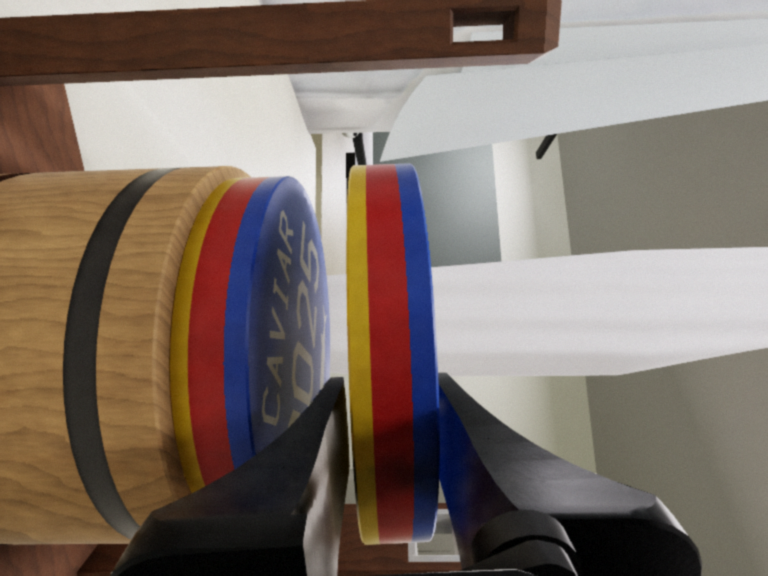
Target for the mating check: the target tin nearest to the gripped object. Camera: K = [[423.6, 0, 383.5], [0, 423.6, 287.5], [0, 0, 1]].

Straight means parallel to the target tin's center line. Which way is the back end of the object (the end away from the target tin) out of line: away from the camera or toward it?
Away from the camera

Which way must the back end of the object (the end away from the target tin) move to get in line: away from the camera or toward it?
Toward it

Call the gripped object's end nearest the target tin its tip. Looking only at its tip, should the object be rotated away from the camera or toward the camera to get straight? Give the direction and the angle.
Away from the camera, 2°

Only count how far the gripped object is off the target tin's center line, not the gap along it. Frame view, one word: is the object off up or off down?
down

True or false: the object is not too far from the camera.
True
